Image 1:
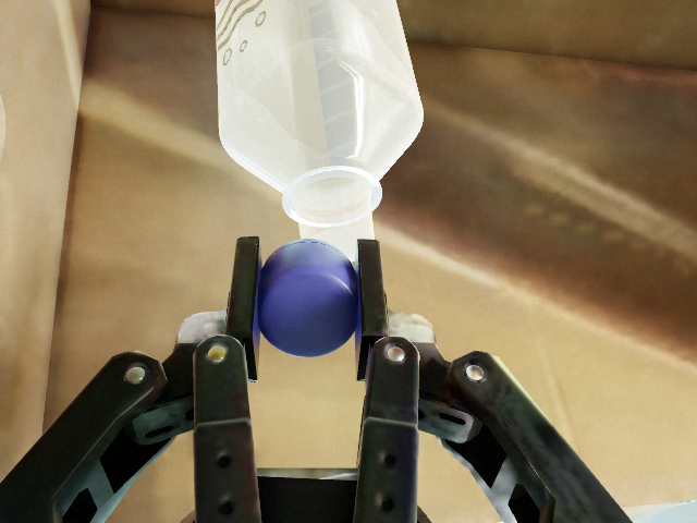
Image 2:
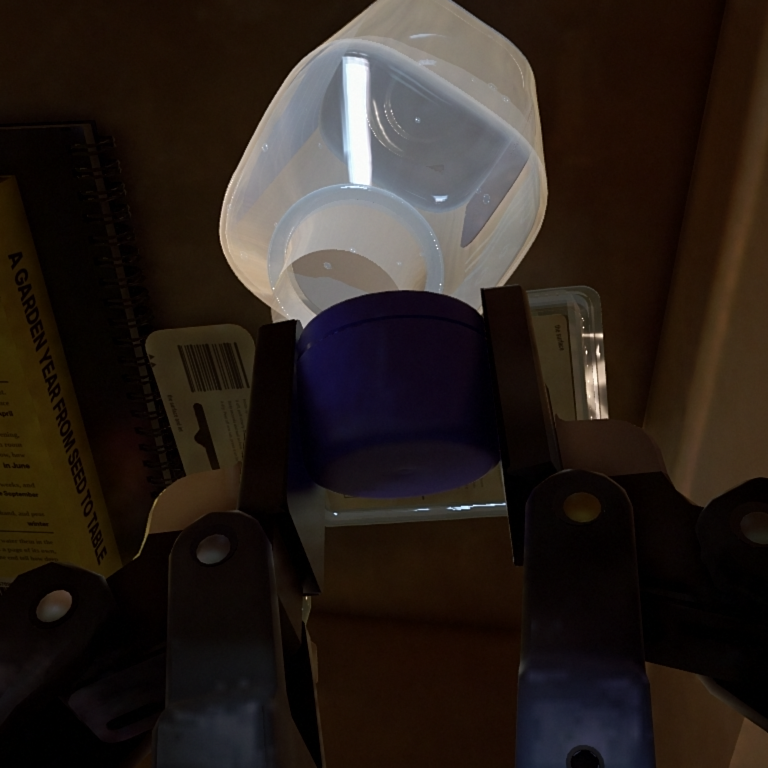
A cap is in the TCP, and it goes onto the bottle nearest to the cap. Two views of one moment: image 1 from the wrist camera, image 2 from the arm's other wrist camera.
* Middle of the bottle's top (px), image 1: (339, 246)
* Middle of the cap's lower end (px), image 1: (308, 281)
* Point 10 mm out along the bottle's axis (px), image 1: (343, 274)
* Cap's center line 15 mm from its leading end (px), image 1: (308, 304)
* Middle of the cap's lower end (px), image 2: (392, 337)
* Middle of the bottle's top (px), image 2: (337, 314)
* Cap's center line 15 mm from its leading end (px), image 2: (400, 427)
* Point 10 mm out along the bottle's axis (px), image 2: (326, 341)
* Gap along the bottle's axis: 11.2 mm
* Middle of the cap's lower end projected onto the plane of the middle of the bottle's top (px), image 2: (400, 306)
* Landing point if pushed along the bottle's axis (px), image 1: (304, 250)
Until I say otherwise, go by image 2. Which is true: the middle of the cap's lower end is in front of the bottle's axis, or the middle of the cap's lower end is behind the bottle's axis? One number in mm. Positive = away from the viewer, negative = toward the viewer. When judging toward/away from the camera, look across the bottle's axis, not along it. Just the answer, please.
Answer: -5.2
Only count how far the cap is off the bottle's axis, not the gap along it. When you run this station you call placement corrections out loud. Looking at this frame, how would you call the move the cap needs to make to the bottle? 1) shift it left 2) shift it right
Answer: 1
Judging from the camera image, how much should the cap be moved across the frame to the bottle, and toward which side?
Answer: 9.5 mm toward the left
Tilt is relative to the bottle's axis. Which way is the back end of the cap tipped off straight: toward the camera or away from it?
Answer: The back end is tipped away from the camera.
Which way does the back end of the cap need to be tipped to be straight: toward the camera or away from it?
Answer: The back end needs to be tipped toward the camera.
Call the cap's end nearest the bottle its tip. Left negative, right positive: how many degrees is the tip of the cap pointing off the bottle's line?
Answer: -20.5°
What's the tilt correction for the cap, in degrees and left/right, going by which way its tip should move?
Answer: 20.5° right
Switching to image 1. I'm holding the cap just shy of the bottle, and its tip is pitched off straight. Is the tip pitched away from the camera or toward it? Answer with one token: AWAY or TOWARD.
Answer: AWAY
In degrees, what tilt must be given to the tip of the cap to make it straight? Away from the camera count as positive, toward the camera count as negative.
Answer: -37.4°
